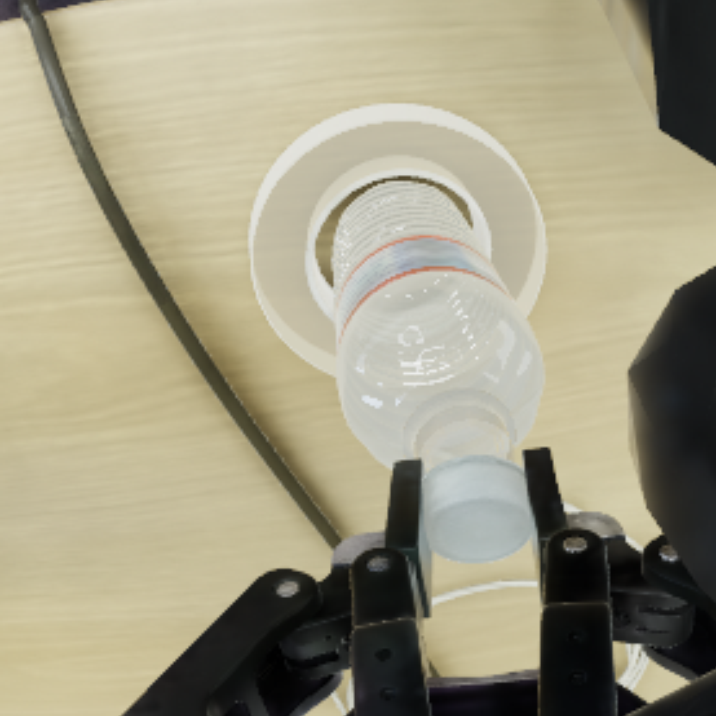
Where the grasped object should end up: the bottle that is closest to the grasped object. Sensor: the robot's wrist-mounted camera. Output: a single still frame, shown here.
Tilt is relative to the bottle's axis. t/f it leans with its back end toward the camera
false

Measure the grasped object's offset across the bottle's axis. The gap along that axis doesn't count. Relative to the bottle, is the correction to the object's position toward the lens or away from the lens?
Toward the lens

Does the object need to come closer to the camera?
Yes.

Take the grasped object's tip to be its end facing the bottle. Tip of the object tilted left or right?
Right

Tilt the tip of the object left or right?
Left

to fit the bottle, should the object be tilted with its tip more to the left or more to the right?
left
